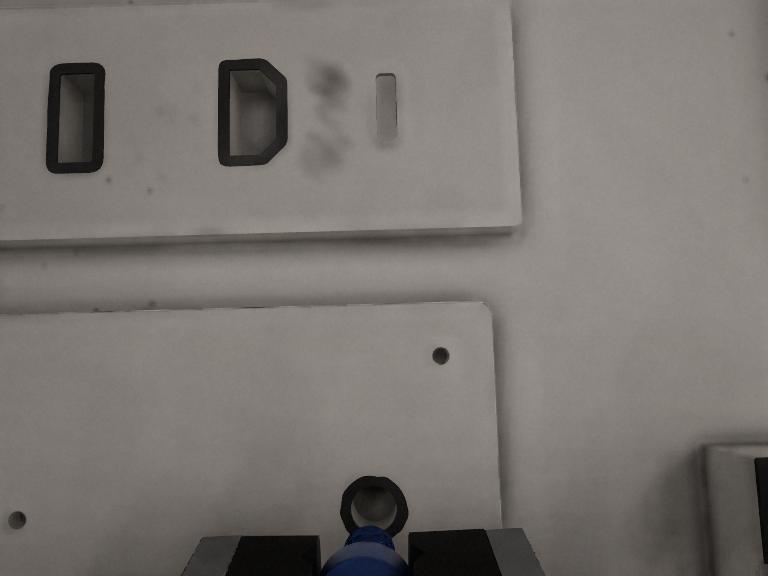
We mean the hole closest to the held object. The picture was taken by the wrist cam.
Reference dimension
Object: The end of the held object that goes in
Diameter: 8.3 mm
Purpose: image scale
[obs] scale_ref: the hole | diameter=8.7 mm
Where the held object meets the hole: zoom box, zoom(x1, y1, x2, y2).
zoom(290, 426, 440, 576)
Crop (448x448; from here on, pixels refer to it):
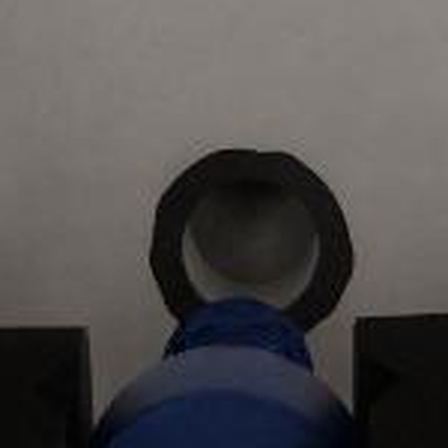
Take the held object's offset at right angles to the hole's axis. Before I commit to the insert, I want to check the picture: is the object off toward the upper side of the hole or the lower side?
It's off toward the lower side in the picture.
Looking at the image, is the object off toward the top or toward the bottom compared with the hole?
It's off toward the bottom of the image.
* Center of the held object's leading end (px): (236, 374)
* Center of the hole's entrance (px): (250, 249)
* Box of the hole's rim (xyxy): [181, 178, 319, 321]
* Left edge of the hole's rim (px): (181, 249)
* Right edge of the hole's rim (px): (319, 249)
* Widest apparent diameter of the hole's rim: 143 px
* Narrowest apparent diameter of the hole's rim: 137 px
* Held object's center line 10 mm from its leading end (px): (232, 426)
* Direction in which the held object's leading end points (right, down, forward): [0.00, 0.14, 0.99]
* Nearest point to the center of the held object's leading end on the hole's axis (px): (241, 332)
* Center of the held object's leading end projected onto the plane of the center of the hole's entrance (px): (246, 284)
